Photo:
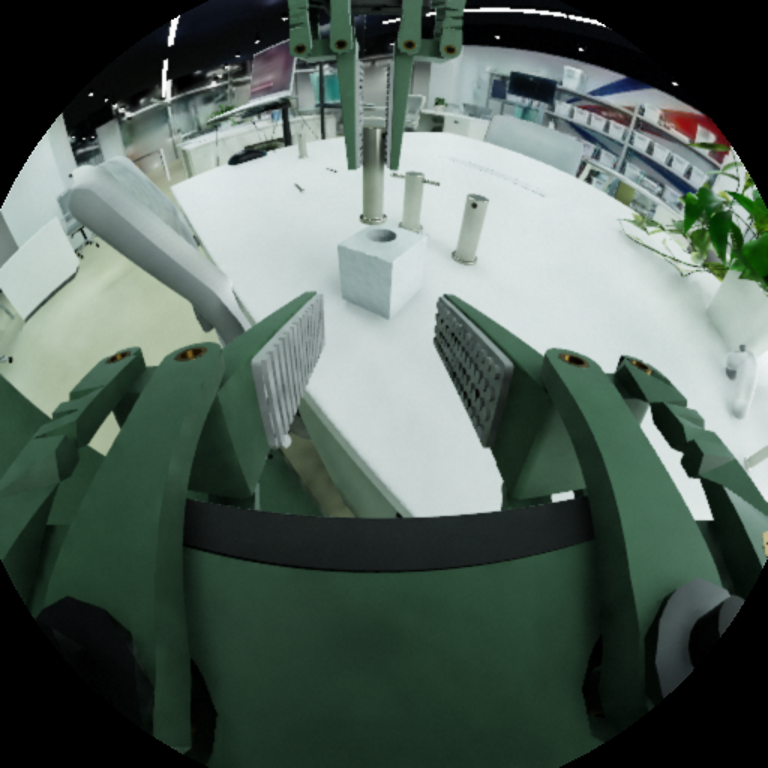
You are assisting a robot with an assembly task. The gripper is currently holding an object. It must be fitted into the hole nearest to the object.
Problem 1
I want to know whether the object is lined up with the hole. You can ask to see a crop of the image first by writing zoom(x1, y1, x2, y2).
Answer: zoom(290, 120, 450, 280)
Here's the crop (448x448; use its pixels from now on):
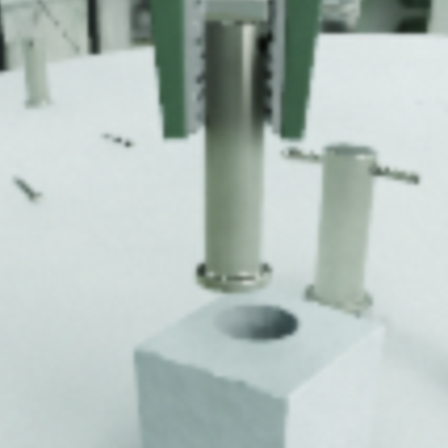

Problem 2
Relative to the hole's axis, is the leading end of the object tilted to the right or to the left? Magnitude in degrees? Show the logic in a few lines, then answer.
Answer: Leading end at [233, 280]
50 mm back along its center line: [235, 81]
If it were straight, that would be at [236, 83]
The difference has a component of 1.2 px to the left
At about 4.75 px/mm, that's 1.2 / 4.75 = 0.3 mm
Its back end leans asin(0.3 / 50) = 0° that way
Answer: 0°

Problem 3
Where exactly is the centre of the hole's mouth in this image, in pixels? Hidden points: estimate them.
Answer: [256, 322]

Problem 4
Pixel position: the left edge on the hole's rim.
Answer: [213, 321]

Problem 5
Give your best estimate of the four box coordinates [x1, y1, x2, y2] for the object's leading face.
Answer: [194, 268, 271, 294]

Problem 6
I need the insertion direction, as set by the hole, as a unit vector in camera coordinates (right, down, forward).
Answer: [-0.03, 0.56, 0.83]

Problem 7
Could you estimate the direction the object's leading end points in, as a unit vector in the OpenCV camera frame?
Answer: [-0.02, 0.61, 0.80]

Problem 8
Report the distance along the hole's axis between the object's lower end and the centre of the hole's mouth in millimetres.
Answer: 12.5 mm

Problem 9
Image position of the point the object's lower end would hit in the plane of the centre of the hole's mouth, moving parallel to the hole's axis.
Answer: [232, 325]
